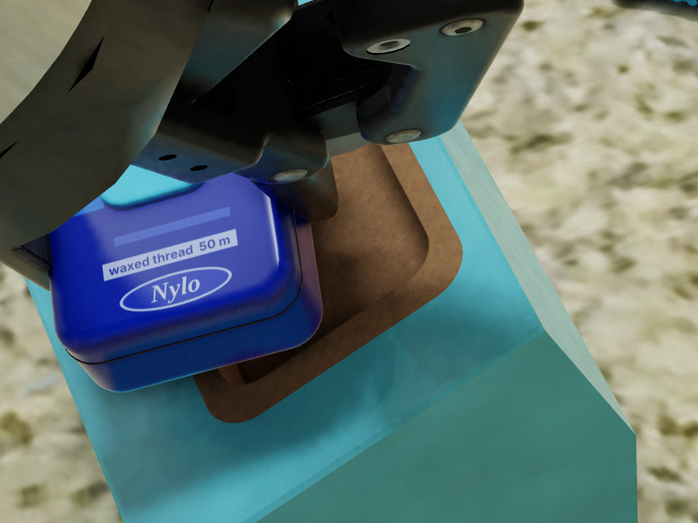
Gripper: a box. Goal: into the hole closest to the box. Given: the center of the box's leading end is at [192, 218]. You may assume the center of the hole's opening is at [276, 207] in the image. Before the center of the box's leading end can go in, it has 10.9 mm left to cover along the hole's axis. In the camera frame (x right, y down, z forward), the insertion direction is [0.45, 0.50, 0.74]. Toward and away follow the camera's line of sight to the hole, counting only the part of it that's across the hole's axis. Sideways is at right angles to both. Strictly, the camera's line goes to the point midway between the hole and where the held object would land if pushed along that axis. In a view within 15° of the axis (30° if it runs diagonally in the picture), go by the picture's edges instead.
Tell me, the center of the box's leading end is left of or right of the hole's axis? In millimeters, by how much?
left, 10.7 mm
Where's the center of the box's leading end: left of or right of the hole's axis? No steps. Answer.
left
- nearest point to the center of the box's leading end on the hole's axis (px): [243, 172]
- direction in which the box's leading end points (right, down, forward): [0.27, 0.44, 0.86]
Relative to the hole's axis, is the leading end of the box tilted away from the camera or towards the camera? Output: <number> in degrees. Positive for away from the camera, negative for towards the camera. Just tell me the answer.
12
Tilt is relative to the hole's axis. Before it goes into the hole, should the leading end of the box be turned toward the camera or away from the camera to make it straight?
toward
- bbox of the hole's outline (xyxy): [124, 28, 440, 398]
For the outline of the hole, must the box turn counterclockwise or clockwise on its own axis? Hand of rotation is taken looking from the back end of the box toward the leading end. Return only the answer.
counterclockwise
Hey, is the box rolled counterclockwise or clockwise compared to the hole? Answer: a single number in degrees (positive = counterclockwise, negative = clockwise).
-17
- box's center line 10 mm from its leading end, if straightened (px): [161, 186]
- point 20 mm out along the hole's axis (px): [215, 142]
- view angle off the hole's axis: 44 degrees
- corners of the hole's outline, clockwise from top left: [124, 160], [318, 28], [440, 258], [231, 398]
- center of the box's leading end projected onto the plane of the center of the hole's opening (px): [226, 252]
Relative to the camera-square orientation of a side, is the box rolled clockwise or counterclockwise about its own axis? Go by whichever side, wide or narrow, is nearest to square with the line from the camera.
clockwise
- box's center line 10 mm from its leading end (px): [171, 190]
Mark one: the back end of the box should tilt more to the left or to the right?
left
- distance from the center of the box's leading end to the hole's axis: 10.8 mm
